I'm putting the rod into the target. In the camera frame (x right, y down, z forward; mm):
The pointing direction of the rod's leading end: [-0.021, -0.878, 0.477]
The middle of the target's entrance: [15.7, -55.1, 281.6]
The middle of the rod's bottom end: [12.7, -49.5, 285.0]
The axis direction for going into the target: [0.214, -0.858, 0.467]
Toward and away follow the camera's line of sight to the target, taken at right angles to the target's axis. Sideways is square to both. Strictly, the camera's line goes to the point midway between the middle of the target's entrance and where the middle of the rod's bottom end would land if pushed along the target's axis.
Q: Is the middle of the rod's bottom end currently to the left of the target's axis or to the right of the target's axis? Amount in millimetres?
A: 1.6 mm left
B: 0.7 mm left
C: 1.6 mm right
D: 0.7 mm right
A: A

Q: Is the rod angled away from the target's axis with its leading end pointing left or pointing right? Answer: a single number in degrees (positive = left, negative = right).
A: 13

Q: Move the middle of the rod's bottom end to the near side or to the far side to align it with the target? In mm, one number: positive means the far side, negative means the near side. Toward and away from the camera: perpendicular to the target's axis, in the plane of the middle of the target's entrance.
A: -5.9
